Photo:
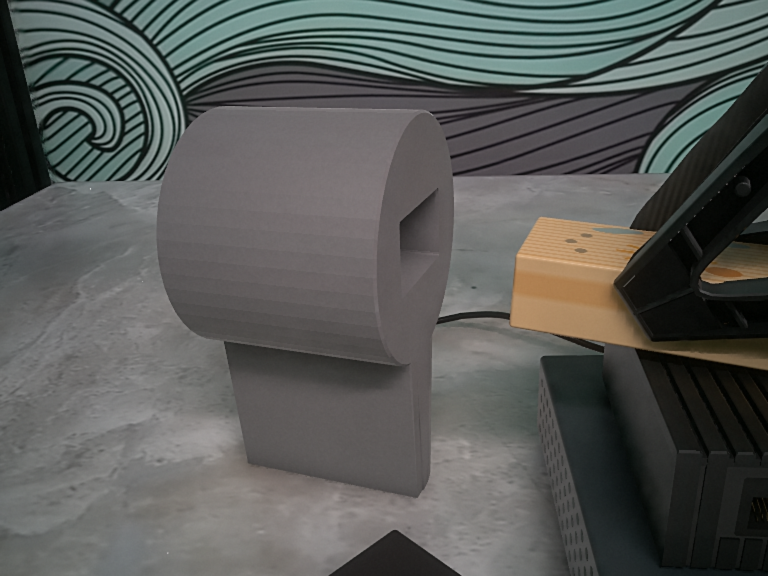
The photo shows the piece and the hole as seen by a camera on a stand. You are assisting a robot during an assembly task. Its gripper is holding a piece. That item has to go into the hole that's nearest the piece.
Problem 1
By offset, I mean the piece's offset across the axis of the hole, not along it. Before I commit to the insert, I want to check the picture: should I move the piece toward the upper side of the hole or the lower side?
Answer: Move it toward the upper side in the picture.

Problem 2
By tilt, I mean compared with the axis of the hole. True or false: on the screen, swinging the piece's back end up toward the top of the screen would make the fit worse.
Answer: False

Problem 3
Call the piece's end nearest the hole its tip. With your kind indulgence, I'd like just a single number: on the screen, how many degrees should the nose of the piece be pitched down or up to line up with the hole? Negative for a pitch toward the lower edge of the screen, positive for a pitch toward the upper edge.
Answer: -3°
